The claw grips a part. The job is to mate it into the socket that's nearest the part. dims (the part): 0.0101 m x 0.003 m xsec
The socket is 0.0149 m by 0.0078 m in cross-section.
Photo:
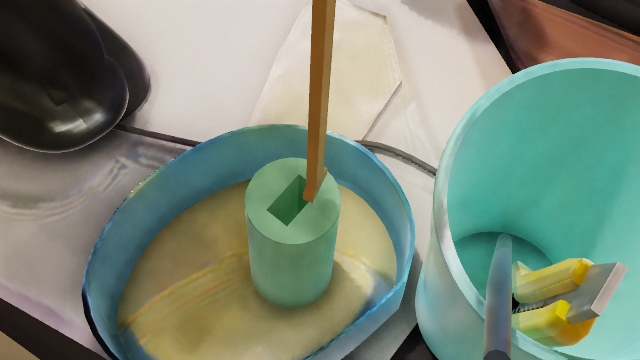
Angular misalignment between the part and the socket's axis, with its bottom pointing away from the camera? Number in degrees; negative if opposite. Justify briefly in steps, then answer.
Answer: If it were straight, the part would be seen about 25° from end-on
It's seen about 26° from end-on
Its upper end leans 26 - 25 = 1° further from the camera, so its bottom points nearer to the camera
Final answer: -1

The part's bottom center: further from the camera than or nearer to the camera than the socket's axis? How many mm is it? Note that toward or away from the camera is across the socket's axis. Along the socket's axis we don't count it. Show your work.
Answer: Bottom at (315, 186), socket at (292, 199)
Gap along the axis ≈ 11.4 mm
Pushed straight in, it lands at (313, 203)
Its miss has a component of 2.4 px nearer to the camera
Scale that way ≈ 3.19 px/mm
Offset = 2.4 / 3.19 = 0.8 mm
Final answer: 0.8 mm nearer

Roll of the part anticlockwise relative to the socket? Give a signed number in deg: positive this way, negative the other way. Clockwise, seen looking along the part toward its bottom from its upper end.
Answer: 15

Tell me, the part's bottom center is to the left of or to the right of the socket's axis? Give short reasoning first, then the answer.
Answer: Bottom at (315, 186), socket at (292, 199)
Gap along the axis ≈ 11.4 mm
Pushed straight in, it lands at (313, 203)
Its miss has a component of 20.9 px to the right
Scale that way ≈ 3.5 px/mm
Offset = 20.9 / 3.5 = 6.0 mm
Final answer: right
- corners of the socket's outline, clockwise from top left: (298, 174), (320, 189), (287, 226), (265, 210)
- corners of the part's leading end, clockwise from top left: (317, 169), (327, 173), (312, 203), (302, 199)
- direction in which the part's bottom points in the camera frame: [-0.03, 0.44, 0.90]
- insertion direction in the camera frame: [-0.04, 0.43, 0.90]
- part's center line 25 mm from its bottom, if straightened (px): (318, 143)
